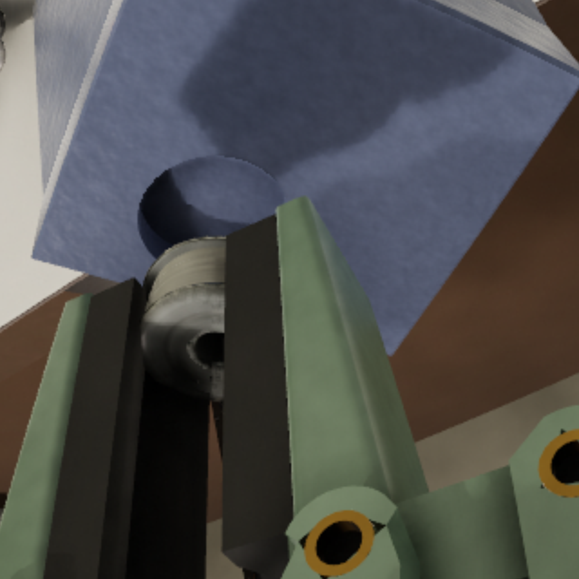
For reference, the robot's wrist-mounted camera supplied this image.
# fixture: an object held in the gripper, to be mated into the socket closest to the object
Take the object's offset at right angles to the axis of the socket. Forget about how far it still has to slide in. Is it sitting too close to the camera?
Yes
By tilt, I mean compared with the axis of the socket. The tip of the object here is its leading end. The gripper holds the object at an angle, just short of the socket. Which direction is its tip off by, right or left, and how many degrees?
Right, 4 degrees
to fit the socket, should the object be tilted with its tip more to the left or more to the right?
left
